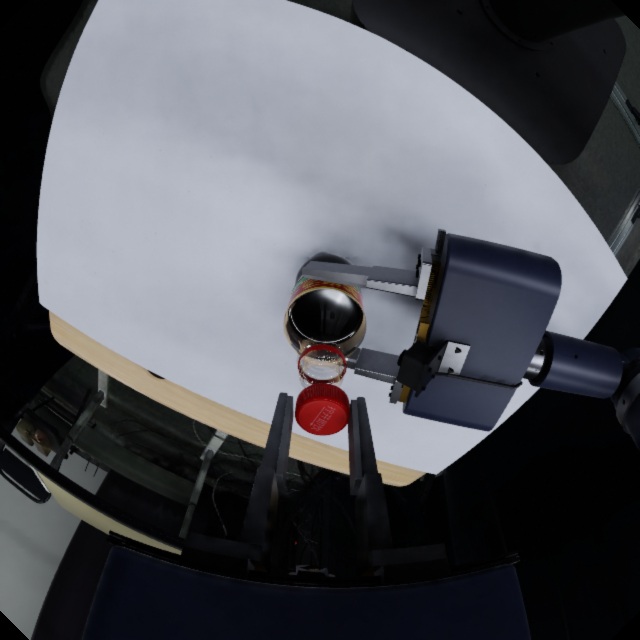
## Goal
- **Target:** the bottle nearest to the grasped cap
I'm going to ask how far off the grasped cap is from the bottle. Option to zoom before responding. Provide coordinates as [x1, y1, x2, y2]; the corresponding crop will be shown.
[280, 350, 380, 450]
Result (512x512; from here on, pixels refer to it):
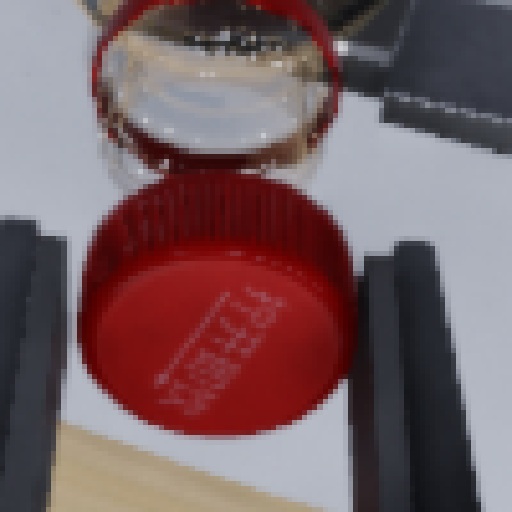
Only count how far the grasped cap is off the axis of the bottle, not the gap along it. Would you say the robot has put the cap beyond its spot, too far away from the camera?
Yes
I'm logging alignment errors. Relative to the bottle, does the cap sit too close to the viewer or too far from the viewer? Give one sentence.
It sits too far from the viewer.
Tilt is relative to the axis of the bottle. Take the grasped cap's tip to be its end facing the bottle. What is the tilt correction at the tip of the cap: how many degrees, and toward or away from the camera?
6° toward the camera
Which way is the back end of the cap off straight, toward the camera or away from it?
Toward the camera, by 6°.
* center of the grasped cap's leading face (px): [219, 274]
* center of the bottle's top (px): [211, 156]
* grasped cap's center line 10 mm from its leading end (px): [217, 335]
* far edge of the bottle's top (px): [206, 233]
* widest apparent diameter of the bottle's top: 219 px
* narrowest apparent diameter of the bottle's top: 159 px
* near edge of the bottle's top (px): [215, 71]
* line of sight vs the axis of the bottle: 43°
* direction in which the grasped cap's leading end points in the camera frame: [0.03, -0.42, 0.91]
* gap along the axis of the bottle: 13 mm
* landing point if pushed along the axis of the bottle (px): [224, 192]
